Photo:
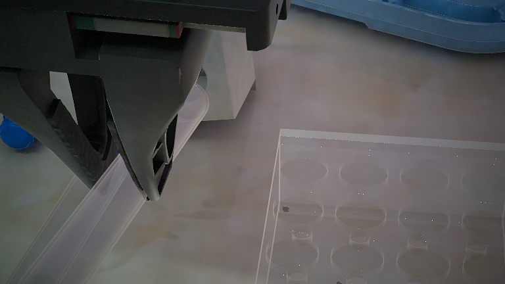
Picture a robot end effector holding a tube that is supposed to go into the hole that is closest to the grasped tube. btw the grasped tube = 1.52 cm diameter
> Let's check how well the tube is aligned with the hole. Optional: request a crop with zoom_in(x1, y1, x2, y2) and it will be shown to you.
zoom_in(150, 70, 260, 180)
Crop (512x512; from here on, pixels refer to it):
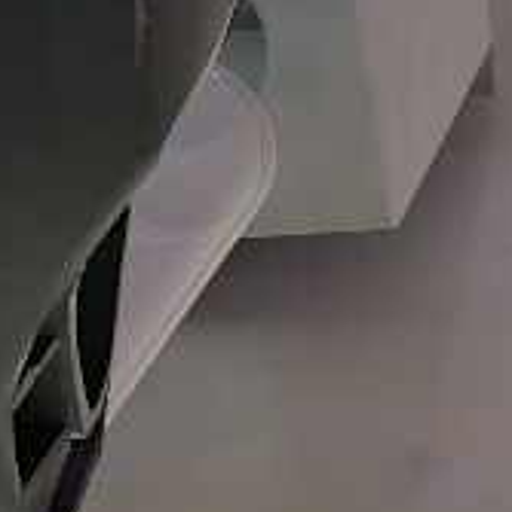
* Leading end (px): [177, 147]
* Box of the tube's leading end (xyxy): [79, 52, 276, 241]
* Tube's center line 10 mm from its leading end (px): [144, 192]
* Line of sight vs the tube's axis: 24°
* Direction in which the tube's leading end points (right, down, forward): [0.19, -0.36, 0.91]
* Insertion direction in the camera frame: [0.19, -0.41, 0.89]
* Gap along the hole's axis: 7.9 mm
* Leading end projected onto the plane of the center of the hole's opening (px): [201, 108]
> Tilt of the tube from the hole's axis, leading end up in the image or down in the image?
Down
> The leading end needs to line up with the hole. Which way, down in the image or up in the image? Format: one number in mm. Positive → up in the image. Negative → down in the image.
4.8
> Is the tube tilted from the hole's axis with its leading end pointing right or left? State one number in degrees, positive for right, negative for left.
0
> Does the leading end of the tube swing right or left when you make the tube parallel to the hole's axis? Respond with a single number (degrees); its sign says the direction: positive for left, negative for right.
0
